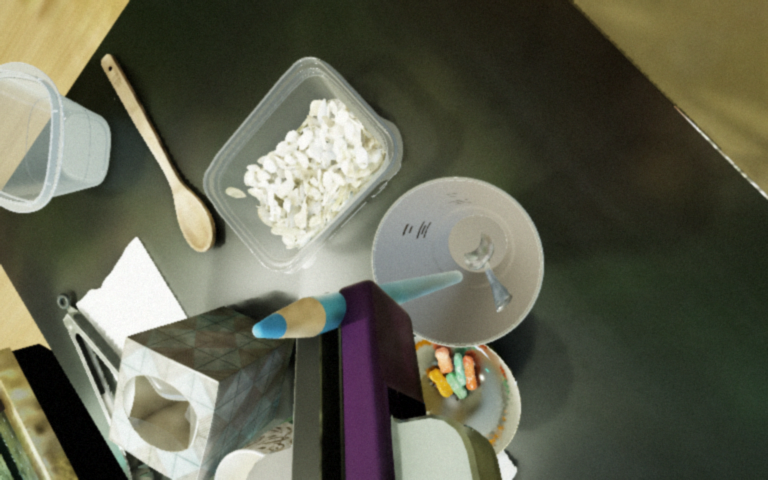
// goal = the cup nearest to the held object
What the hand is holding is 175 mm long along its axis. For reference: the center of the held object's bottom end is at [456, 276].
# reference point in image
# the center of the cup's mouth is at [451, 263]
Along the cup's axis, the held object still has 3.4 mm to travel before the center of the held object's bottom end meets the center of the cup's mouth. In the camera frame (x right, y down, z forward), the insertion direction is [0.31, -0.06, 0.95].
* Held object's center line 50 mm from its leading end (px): [438, 281]
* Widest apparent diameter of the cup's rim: 168 px
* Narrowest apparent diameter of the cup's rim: 162 px
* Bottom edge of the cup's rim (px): [450, 344]
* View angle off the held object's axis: 9°
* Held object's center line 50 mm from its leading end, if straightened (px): [441, 293]
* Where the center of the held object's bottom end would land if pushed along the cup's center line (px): [457, 275]
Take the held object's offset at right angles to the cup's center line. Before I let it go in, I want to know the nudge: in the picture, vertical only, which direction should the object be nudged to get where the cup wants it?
Up
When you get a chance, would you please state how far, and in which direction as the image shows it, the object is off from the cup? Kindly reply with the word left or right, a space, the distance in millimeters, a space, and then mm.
right 3.4 mm
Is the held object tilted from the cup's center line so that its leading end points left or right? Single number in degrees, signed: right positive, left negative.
2
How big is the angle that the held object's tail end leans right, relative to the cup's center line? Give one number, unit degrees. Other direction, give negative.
-2
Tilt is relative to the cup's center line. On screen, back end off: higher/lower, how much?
Higher, 6°
